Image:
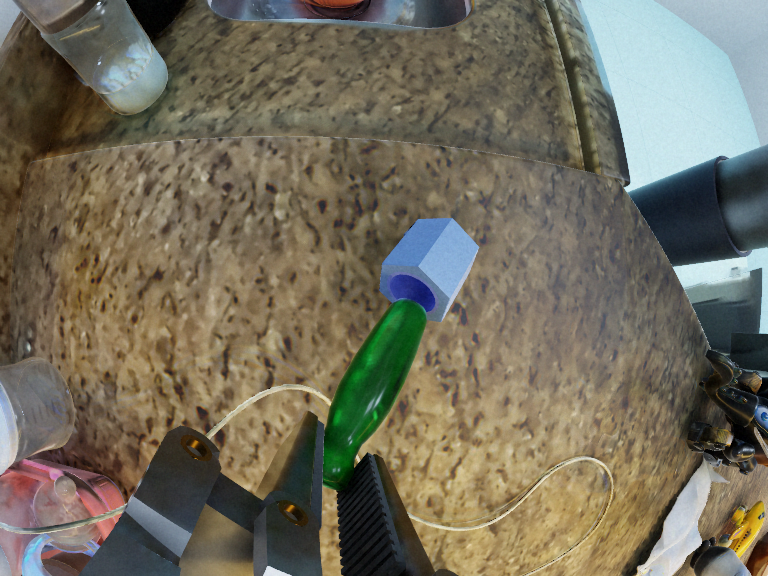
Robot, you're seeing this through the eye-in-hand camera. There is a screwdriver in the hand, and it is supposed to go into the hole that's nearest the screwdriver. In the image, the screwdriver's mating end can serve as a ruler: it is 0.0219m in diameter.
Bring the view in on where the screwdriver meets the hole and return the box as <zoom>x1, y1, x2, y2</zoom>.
<zoom>280, 240, 500, 460</zoom>
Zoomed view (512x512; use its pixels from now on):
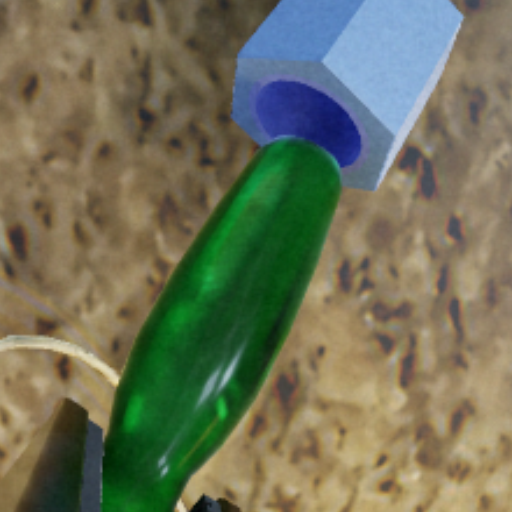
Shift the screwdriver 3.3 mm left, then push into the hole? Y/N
No. Swing the screwdriver's rear end 5 degrees left, pivoting on its leading end. Then make that move, and guide it straight in.
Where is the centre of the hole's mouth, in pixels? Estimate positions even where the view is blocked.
[307, 126]
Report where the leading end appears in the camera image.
[306, 157]
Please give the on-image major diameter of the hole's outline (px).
120 px
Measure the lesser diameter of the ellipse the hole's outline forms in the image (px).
69 px
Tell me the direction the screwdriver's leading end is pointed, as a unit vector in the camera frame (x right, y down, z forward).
[0.42, -0.70, 0.57]
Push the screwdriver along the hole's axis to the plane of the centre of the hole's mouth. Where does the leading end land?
[321, 135]
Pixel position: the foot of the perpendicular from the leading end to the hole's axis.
[292, 147]
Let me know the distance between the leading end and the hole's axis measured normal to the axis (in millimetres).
3.3 mm
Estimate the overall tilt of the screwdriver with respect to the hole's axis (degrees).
5 degrees
